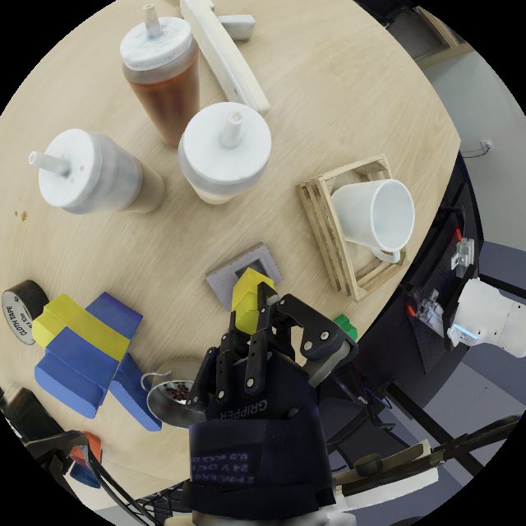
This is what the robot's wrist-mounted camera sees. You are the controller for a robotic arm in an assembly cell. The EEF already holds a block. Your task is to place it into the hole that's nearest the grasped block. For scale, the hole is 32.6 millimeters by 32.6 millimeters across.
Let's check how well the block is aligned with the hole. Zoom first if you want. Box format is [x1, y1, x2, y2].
[180, 220, 300, 340]
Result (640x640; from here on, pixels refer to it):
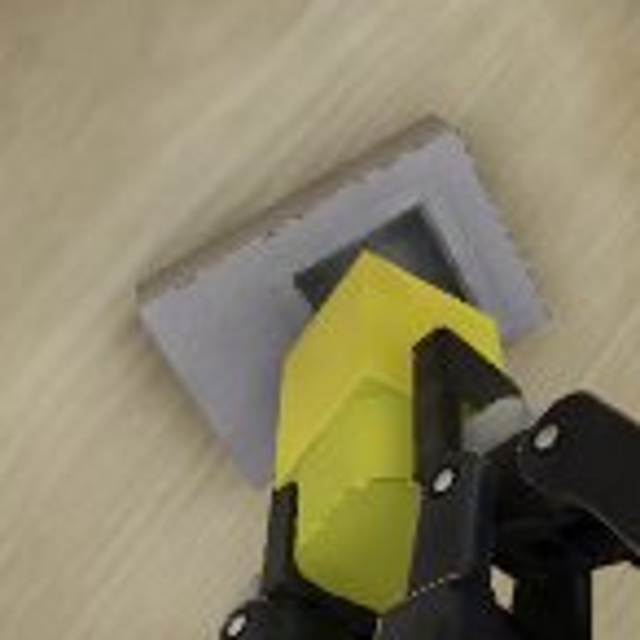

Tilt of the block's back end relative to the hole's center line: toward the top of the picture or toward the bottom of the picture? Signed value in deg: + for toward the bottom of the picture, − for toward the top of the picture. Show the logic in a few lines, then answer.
Leading end at (389, 341)
50 mm back along its center line: (395, 519)
If it were straight, that would be at (455, 445)
The difference has a component of 75.1 px toward the bottom of the picture
At about 5.48 px/mm, that's 75.1 / 5.48 = 13.7 mm
Its back end leans asin(13.7 / 50) = 16° that way, so its leading end points toward the top of the picture
=> +16

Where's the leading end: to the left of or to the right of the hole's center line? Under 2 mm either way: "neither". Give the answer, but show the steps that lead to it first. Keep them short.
Leading end at (389, 341), hole at (392, 301)
Gap along the axis ≈ 18.7 mm
Pushed straight in, it lands at (370, 312)
Its miss has a component of 21.8 px to the left
Scale that way ≈ 4.56 px/mm
Offset = 21.8 / 4.56 = 4.8 mm
=> Left

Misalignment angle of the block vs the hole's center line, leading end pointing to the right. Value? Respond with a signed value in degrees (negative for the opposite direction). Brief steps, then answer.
Leading end at (389, 341)
50 mm back along its center line: (395, 519)
If it were straight, that would be at (455, 445)
The difference has a component of 56.2 px to the left
At about 6.09 px/mm, that's 56.2 / 6.09 = 9.2 mm
Its back end leans asin(9.2 / 50) = 11° that way, so its leading end points to the right
=> +11

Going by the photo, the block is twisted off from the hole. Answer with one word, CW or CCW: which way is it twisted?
CCW

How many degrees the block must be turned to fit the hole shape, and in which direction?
31° clockwise

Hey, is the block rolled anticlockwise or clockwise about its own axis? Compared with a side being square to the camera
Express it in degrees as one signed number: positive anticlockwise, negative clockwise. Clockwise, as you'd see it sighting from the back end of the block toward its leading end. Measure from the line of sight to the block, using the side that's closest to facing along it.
-34

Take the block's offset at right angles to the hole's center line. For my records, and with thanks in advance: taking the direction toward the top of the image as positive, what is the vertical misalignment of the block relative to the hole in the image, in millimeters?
-2.1 mm

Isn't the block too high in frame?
No
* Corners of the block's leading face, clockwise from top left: (364, 249), (497, 320), (411, 423), (283, 361)
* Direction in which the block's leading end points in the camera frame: [-0.06, -0.50, 0.86]
